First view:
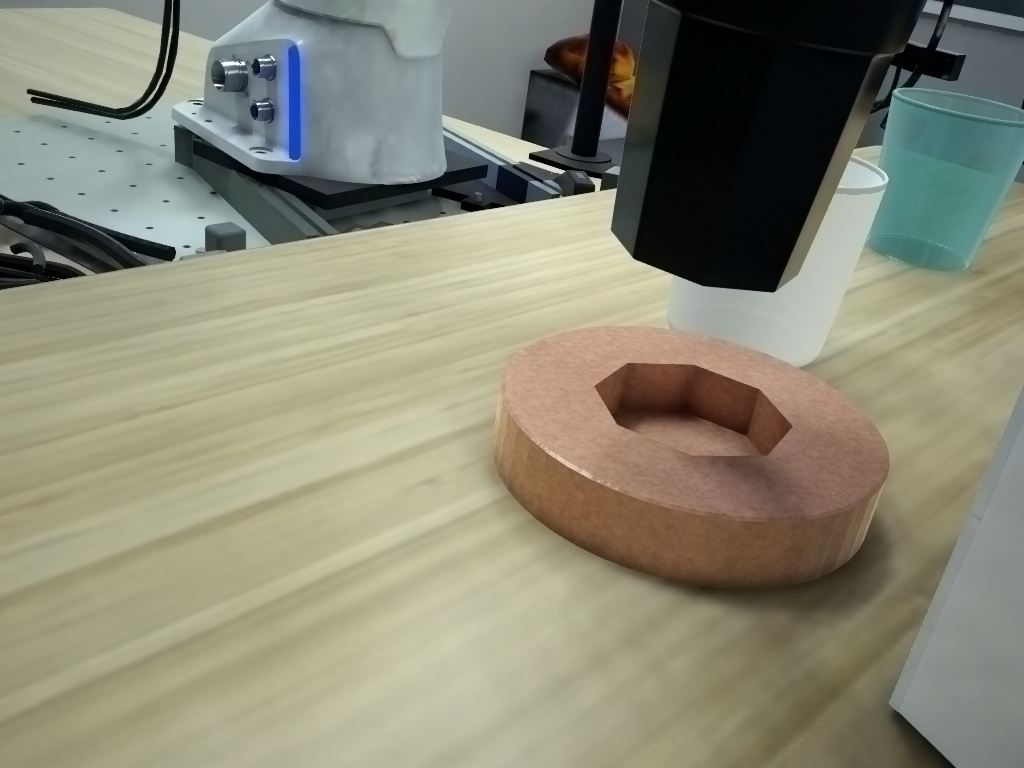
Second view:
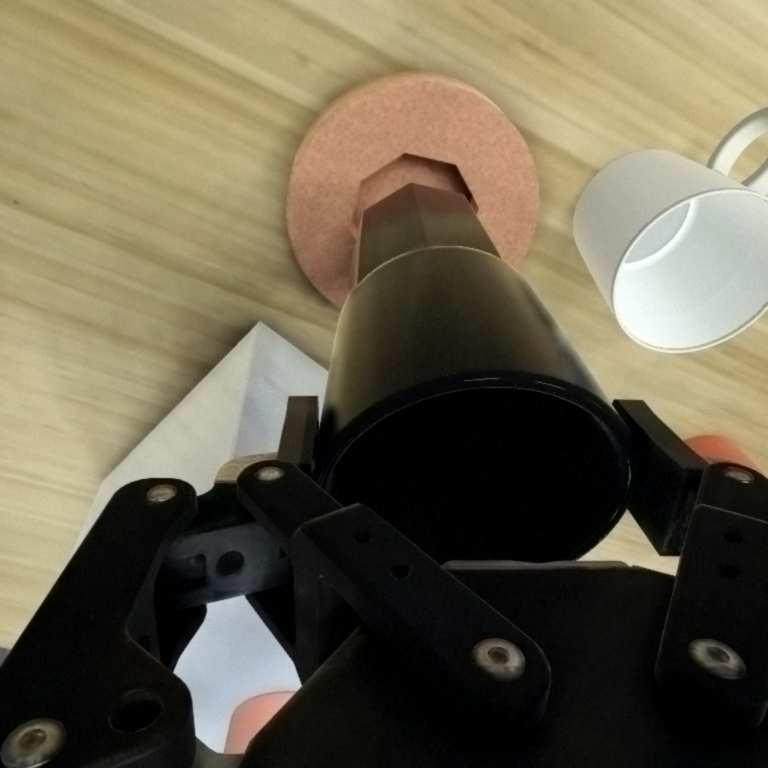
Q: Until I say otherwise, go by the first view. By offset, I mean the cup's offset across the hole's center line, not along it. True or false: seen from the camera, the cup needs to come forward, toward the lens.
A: False
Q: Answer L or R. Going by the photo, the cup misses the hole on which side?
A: L
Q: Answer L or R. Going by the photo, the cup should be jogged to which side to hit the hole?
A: R
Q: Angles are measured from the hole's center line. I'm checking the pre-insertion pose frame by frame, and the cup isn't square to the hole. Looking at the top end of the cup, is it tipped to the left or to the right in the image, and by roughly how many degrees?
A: To the right, about 3°
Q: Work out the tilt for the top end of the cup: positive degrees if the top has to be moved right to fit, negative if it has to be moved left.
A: -3°
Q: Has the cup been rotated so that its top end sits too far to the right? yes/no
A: yes
